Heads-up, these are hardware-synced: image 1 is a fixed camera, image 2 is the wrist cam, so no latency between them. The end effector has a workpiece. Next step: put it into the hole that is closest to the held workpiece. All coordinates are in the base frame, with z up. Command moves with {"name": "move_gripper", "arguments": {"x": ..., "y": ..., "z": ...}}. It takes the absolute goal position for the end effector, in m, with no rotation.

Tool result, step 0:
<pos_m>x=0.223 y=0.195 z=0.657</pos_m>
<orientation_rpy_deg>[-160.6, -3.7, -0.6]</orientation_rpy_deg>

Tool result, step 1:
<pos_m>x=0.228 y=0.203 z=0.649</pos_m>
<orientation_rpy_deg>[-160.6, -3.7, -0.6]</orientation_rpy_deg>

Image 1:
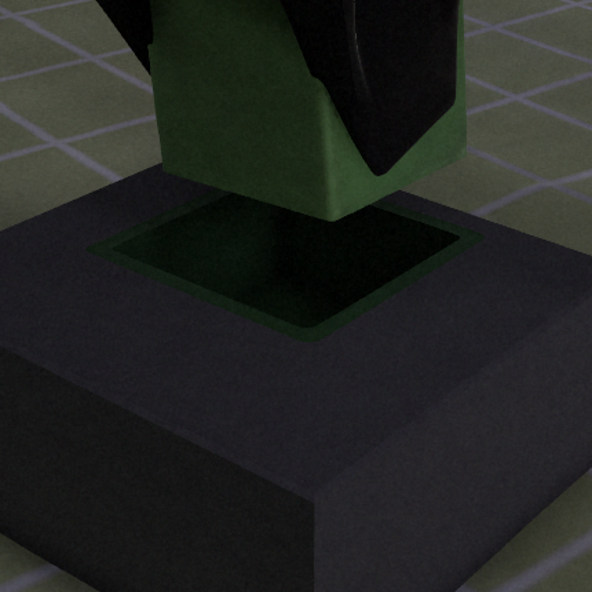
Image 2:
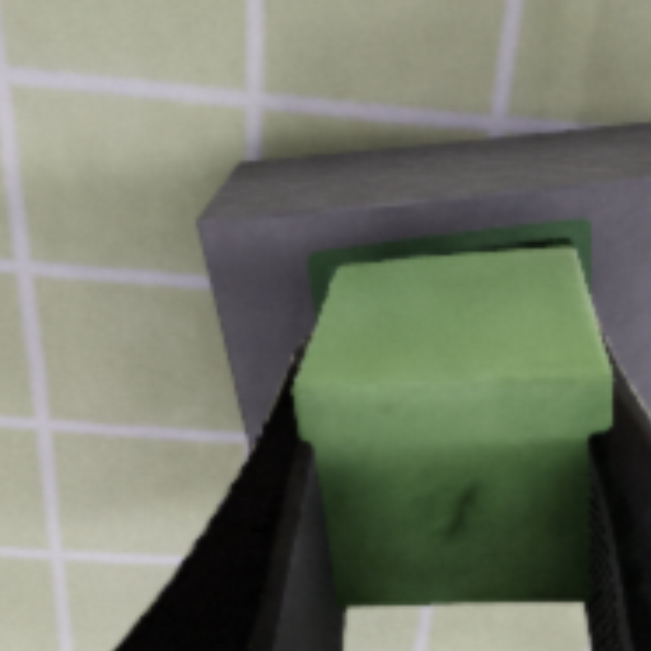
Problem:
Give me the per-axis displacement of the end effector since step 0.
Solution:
x=0.005 y=0.008 z=-0.008
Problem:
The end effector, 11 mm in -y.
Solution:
{"name": "move_gripper", "arguments": {"x": 0.228, "y": 0.192, "z": 0.649}}
